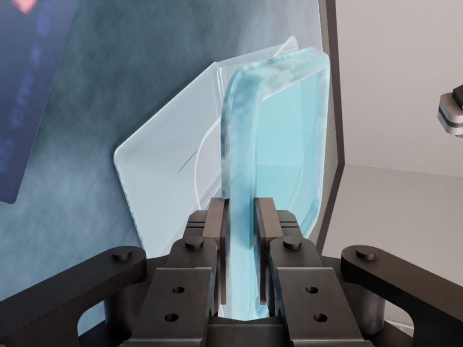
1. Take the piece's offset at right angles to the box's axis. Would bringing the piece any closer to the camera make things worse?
Yes
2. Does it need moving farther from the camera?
Yes.
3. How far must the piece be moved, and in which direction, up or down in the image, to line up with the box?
1.9 mm down
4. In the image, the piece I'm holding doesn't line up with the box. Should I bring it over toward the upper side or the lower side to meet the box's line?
lower
